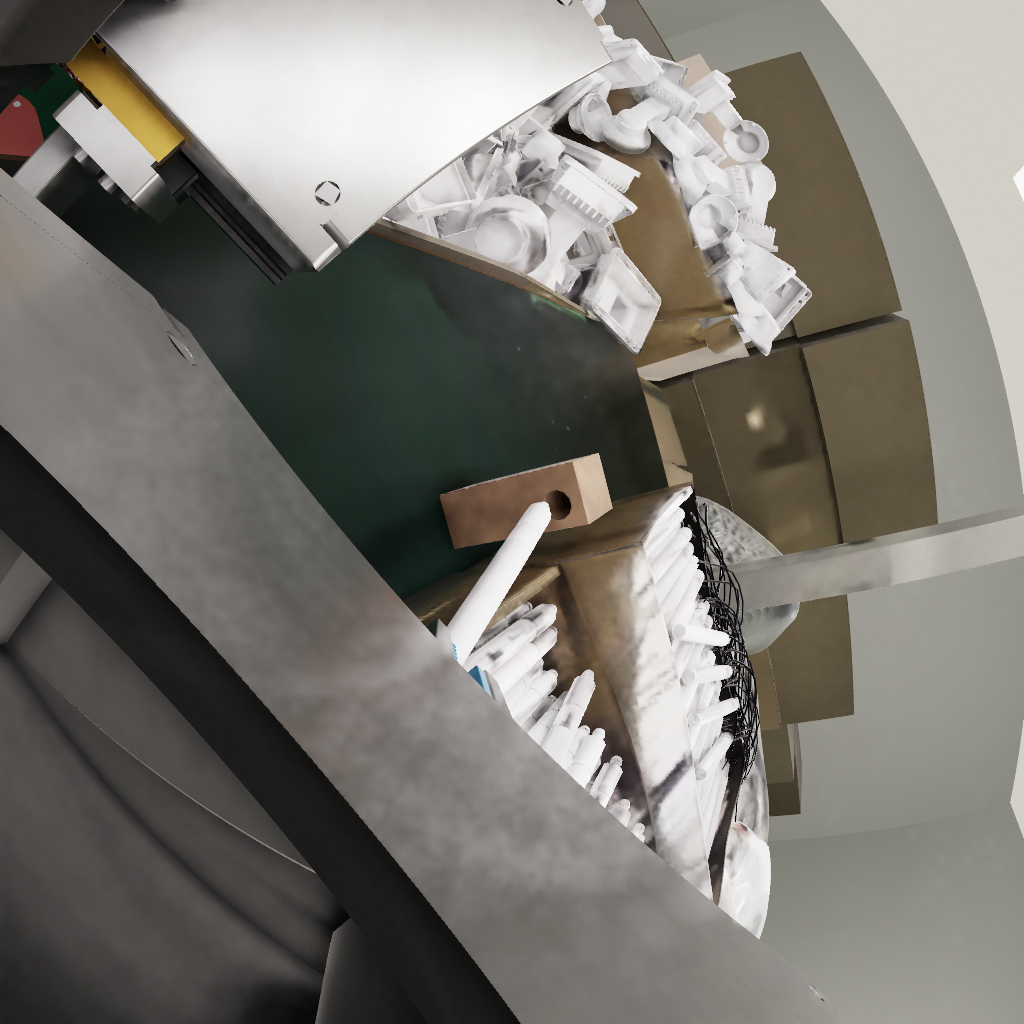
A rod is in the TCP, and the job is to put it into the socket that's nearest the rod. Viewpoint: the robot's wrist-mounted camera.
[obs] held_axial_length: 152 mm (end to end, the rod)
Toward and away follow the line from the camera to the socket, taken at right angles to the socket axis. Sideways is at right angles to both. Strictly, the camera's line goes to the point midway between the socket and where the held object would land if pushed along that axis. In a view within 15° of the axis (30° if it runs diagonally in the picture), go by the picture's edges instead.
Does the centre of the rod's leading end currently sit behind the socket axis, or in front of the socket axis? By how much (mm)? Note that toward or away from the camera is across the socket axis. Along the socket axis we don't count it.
in front, 5 mm

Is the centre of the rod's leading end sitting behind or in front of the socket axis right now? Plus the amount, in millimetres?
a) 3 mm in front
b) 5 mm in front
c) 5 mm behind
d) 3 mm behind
b

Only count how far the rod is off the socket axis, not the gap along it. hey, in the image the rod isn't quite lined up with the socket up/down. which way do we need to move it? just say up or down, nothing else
down

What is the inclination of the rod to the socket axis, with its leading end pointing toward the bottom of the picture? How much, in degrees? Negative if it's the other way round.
-15.1

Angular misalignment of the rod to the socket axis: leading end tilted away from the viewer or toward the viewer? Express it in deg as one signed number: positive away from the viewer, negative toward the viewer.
1.1

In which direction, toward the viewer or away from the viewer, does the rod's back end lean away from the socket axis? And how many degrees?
toward, 1.1°
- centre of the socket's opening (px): (557,505)
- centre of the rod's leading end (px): (543,506)
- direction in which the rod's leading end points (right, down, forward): [0.32, -0.43, 0.85]
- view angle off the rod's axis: 29.8°
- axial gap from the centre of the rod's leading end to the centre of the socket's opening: 24 mm
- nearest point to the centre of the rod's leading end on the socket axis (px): (537,515)
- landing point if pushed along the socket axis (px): (563,497)
